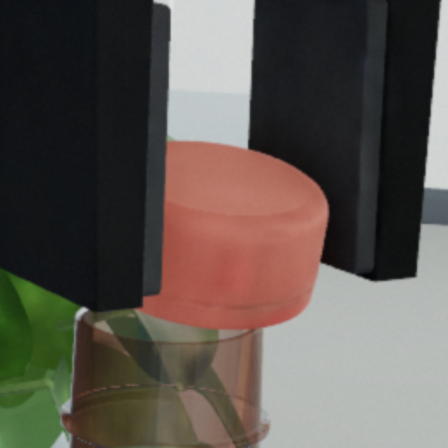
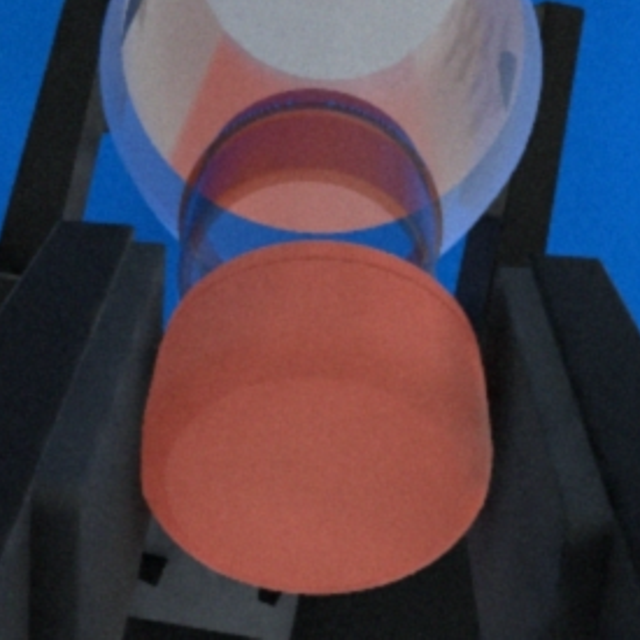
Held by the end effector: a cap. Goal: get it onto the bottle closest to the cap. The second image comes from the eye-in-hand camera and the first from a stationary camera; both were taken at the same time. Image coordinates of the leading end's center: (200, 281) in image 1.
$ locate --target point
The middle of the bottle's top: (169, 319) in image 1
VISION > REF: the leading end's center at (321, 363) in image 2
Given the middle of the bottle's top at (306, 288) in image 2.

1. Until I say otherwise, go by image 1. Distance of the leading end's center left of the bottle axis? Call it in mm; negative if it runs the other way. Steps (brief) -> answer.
Leading end at (200, 281), bottle at (169, 319)
Gap along the axis ≈ 6.1 mm
Pushed straight on, it lands at (198, 326)
Its miss has a component of 29.0 px right
Scale that way ≈ 7.49 px/mm
Offset = 29.0 / 7.49 = 3.9 mm
So: -3.9

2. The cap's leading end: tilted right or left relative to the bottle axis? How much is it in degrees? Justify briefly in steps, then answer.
Leading end at (200, 281)
10 mm back along its center line: (212, 212)
If it were straight, that would be at (204, 207)
The difference has a component of 7.4 px right
At about 7.63 px/mm, that's 7.4 / 7.63 = 1.0 mm
Its back end leans asin(1.0 / 10) = 6° that way, so its leading end points left
So: Left, 6°

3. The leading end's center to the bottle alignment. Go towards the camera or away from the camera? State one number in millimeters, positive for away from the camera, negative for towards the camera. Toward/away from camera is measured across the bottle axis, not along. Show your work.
Image 1: leading end at (200, 281), bottle at (169, 319)
Image 2: leading end at (321, 363), bottle at (306, 288)
Let g be the gap along the axis, d the offset away from image 1's camera, and s the offset to the right in image 1
s ≈ 3.9 mm
In image 1 it looks 5.2 mm out along the axis: 0.97 g + 0.26 d = 5.2
In image 2 it looks 6.8 mm out along the axis: 0.47 g - 0.74 d + 0.48 s = 6.8
Solving: g = 6.1 mm, d = -2.8 mm
So: +2.8

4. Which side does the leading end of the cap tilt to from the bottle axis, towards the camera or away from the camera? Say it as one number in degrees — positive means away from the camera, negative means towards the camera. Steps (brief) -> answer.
If it were straight, the cap would be seen about 76° from end-on
It's seen about 66° from end-on
Its back end leans 76 - 66 = 10° towards the camera, so its leading end points away from the camera
So: +10

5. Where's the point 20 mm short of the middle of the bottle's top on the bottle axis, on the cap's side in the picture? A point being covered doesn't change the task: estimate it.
(177, 173)

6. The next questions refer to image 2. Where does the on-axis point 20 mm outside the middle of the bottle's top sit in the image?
(299, 405)

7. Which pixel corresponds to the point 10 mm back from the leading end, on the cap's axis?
(316, 443)

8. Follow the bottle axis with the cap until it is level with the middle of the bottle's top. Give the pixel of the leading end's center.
(322, 329)

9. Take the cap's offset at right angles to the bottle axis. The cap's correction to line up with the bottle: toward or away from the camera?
Toward

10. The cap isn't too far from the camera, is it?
Yes, it is.

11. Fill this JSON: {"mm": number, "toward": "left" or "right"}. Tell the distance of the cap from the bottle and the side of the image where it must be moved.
{"mm": 1.7, "toward": "left"}

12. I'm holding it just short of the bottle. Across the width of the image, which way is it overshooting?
To the right.
